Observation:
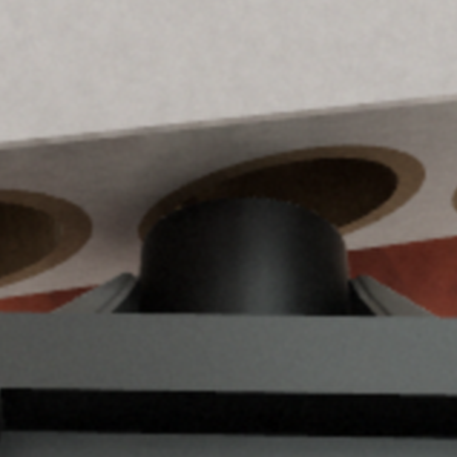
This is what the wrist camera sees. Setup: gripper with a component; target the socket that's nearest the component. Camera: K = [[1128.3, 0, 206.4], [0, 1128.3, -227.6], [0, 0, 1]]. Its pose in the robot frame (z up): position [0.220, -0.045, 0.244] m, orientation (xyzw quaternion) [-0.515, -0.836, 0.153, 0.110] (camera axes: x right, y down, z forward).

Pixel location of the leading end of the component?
(243, 252)

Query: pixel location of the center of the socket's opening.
(283, 207)

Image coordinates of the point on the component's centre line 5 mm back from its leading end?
(244, 287)

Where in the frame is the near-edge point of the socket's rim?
(276, 165)

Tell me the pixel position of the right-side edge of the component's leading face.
(346, 246)

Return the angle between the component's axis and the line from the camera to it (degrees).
60.9°

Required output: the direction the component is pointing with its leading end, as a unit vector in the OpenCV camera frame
[0.02, -0.61, 0.79]

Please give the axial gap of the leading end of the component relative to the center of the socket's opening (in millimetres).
6.1 mm

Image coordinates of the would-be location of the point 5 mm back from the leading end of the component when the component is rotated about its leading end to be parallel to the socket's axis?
(250, 289)

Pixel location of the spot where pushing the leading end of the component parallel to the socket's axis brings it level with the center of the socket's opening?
(235, 209)

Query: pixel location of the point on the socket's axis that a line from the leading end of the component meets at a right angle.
(292, 249)

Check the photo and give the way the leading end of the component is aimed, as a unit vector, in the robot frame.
[-0.79, -0.35, -0.50]

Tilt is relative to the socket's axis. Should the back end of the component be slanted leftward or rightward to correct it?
It should be slanted rightward.

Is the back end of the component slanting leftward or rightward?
It slants leftward.

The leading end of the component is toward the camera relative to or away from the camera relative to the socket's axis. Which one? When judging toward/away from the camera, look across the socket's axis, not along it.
Toward

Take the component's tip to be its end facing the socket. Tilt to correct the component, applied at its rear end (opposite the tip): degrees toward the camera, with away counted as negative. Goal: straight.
-13.3°

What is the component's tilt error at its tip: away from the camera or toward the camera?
The tip is off by 13.3° away from the camera.

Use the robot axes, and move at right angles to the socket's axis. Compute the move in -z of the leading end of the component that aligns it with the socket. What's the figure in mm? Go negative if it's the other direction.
3.0
